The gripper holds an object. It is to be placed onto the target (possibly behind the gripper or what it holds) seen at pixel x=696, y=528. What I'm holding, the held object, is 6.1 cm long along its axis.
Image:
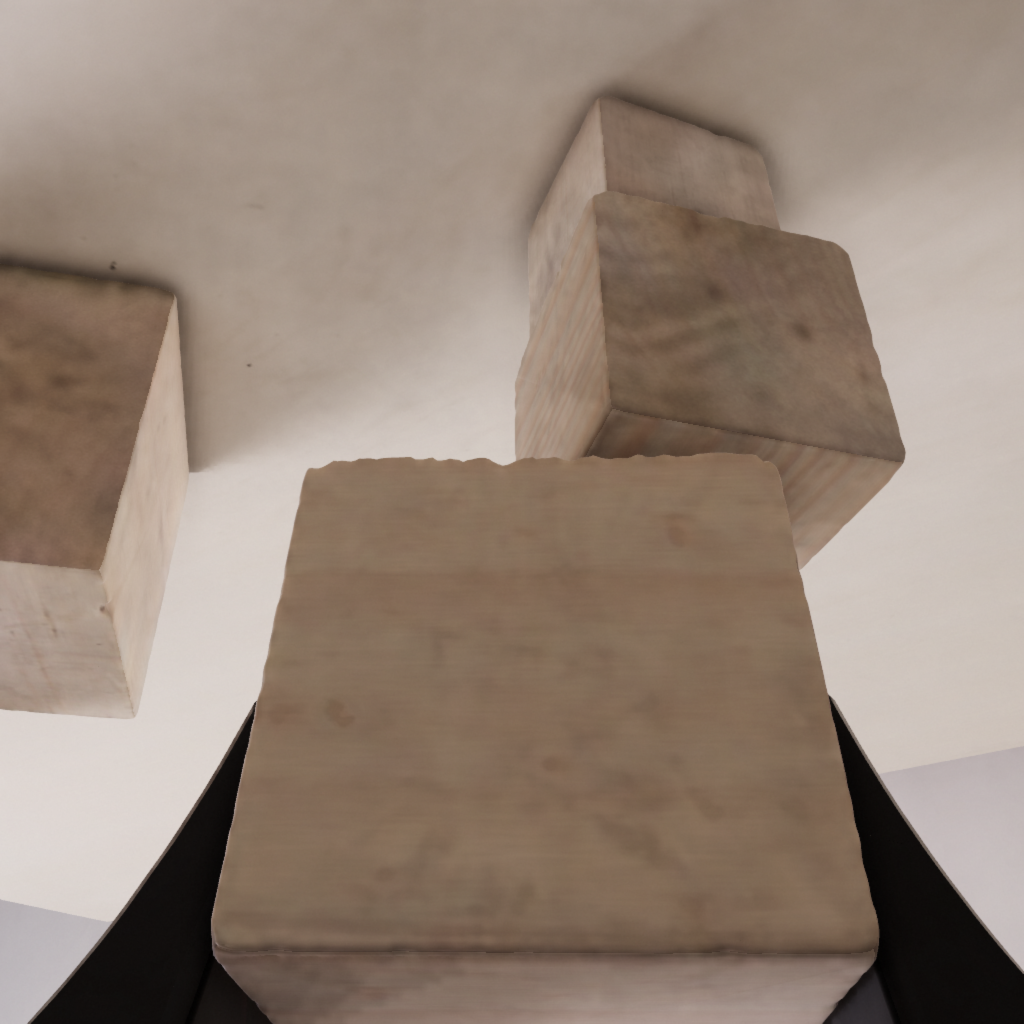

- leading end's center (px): [540, 591]
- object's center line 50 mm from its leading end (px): [542, 935]
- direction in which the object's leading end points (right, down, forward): [0.01, -0.76, 0.64]
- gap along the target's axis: 15.3 mm
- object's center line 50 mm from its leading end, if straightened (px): [548, 946]
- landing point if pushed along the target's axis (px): [538, 507]

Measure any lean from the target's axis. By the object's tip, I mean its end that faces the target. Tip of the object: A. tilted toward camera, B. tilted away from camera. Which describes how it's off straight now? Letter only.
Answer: B

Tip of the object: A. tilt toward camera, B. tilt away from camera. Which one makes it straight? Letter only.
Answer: A

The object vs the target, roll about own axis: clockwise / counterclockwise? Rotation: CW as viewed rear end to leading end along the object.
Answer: counterclockwise

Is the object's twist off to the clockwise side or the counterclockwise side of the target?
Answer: counterclockwise

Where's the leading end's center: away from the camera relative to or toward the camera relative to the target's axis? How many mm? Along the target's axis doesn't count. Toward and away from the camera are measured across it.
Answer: toward, 9.8 mm
